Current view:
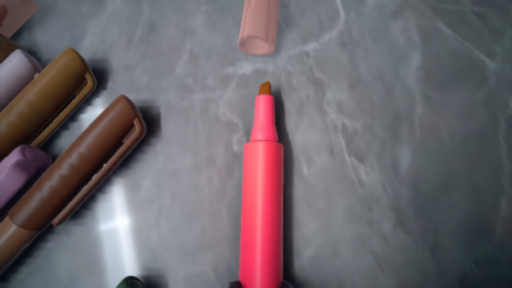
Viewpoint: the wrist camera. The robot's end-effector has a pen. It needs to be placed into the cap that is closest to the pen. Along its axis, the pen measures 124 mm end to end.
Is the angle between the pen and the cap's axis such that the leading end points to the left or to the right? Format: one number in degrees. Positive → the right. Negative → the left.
-6
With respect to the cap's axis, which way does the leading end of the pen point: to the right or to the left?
Left
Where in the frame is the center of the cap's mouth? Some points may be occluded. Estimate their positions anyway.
(255, 46)
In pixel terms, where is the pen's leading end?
(266, 80)
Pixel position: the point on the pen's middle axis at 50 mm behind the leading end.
(263, 207)
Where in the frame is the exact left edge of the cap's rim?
(242, 44)
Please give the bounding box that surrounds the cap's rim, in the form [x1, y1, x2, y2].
[242, 38, 267, 53]
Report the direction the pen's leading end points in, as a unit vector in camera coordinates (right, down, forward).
[0.03, -0.98, 0.19]
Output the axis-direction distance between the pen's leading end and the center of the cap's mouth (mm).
14.9 mm
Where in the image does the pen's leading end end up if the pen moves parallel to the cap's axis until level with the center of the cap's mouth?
(270, 47)
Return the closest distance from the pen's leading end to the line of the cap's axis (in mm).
6.4 mm
